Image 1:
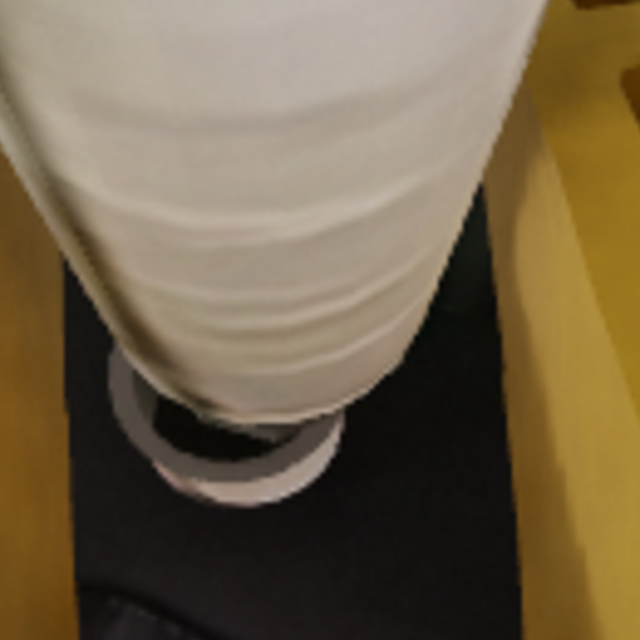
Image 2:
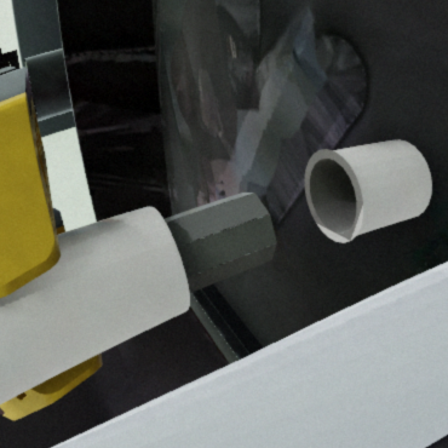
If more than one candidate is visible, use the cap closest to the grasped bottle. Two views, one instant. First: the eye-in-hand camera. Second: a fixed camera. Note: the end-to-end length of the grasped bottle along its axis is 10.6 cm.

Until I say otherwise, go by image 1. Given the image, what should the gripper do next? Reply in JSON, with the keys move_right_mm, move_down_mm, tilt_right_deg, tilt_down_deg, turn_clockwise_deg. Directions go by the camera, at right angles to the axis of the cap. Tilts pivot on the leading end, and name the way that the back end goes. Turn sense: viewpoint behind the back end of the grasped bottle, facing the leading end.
{"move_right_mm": -4.1, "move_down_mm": -2.6, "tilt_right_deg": -1, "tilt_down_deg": 0, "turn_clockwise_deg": 0}
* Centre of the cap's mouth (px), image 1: [229, 374]
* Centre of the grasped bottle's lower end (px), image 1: [267, 350]
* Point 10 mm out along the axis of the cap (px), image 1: [224, 350]
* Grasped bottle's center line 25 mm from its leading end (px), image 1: [263, 269]
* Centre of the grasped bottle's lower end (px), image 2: [257, 225]
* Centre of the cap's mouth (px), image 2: [332, 196]
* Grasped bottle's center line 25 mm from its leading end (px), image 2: [156, 262]
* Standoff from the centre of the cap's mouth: 19.2 mm
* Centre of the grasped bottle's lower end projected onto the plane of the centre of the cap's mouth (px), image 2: [324, 205]
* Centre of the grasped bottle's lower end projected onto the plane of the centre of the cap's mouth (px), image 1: [272, 396]
